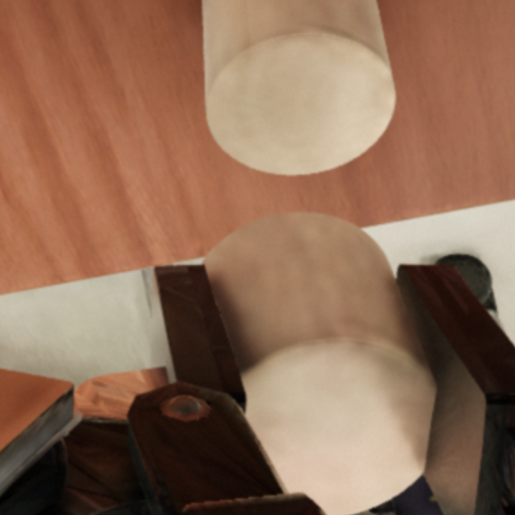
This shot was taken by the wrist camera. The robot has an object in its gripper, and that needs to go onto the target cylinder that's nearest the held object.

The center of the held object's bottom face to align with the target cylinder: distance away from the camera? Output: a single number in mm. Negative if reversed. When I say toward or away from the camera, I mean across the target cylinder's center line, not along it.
-10

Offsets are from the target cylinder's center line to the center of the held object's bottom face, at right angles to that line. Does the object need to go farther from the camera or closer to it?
Closer to the camera, by 10 mm.

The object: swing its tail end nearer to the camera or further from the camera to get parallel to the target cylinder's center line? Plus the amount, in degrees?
13 deg further

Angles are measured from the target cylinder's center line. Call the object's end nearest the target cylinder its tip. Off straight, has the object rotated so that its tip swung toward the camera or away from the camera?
Away from the camera

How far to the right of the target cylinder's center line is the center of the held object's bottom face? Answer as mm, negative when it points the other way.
-5

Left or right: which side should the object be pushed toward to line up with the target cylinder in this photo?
right

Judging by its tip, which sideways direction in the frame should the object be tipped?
Right

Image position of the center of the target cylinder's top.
(299, 109)

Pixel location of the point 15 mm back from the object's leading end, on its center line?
(309, 361)

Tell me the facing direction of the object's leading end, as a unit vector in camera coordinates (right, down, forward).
[0.01, -0.48, 0.87]

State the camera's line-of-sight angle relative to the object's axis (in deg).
36

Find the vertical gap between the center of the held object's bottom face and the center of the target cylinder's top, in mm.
29

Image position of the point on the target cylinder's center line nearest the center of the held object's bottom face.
(319, 246)

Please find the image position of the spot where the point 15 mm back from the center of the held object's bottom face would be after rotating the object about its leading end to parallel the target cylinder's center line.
(299, 380)

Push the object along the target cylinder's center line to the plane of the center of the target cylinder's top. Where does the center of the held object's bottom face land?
(275, 158)
